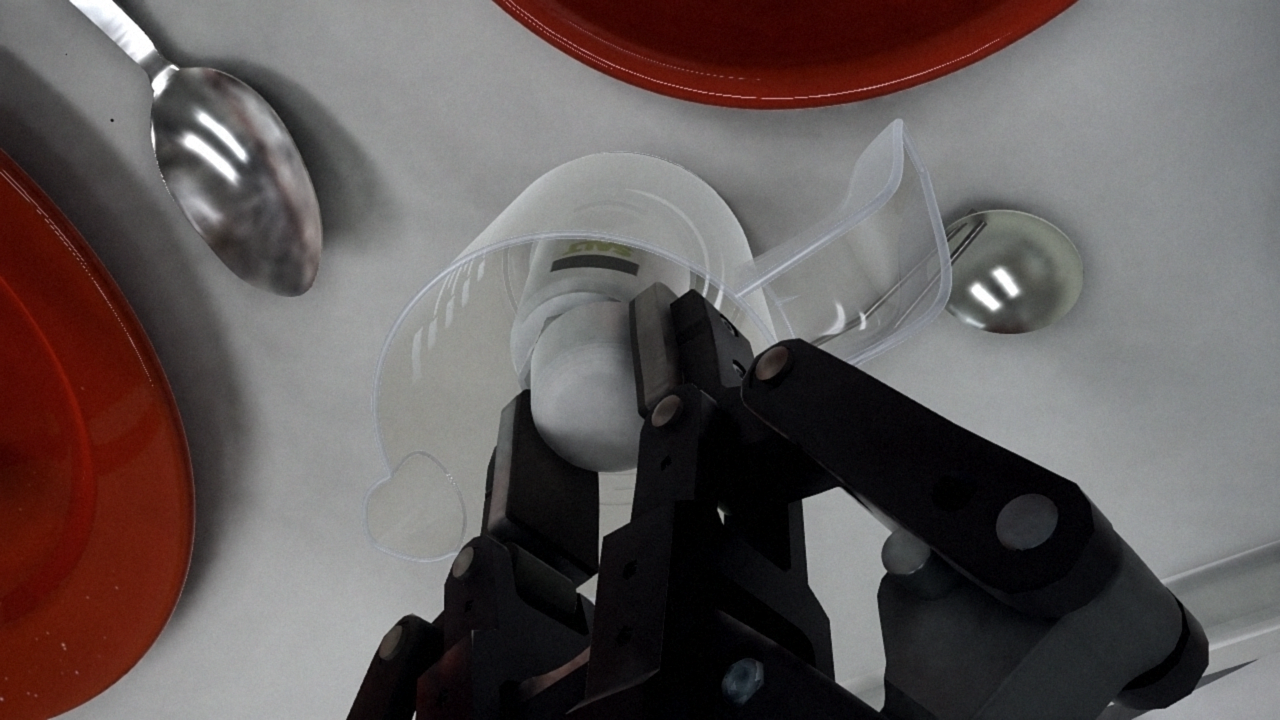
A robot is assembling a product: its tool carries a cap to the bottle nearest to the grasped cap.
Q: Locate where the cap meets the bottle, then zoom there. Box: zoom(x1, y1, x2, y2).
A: zoom(430, 170, 800, 540)
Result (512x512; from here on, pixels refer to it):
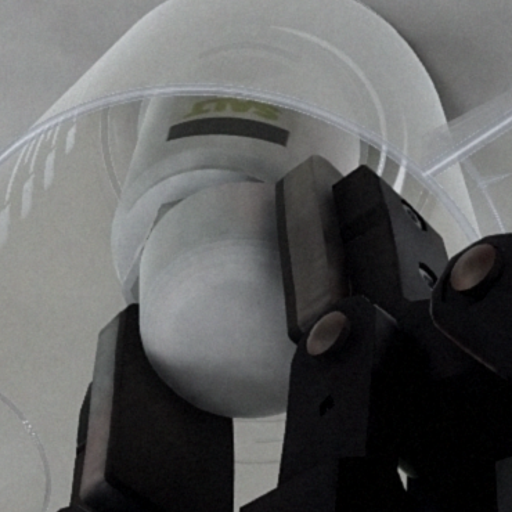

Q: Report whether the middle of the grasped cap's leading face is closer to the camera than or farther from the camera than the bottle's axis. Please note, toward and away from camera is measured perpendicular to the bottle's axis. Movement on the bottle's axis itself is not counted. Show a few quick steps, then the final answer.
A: Leading end at (251, 282), bottle at (207, 299)
Gap along the axis ≈ 5.1 mm
Pushed straight on, it lands at (254, 266)
Its miss has a component of 43.8 px closer to the camera
Scale that way ≈ 5.89 px/mm
Offset = 43.8 / 5.89 = 7.4 mm
Answer: Closer

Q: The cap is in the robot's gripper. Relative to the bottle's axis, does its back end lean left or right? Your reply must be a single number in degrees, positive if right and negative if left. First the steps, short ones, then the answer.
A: Leading end at (251, 282)
10 mm back along its center line: (247, 319)
If it were straight, that would be at (243, 316)
The difference has a component of 4.3 px right
At about 7.29 px/mm, that's 4.3 / 7.29 = 0.6 mm
Its back end leans asin(0.6 / 10) = 3° that way, so its leading end points left
Answer: 3

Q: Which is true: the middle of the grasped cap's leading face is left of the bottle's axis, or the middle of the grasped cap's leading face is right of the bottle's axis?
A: Right
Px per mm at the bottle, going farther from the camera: 5.8
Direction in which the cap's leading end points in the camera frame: [0.03, -0.50, 0.87]
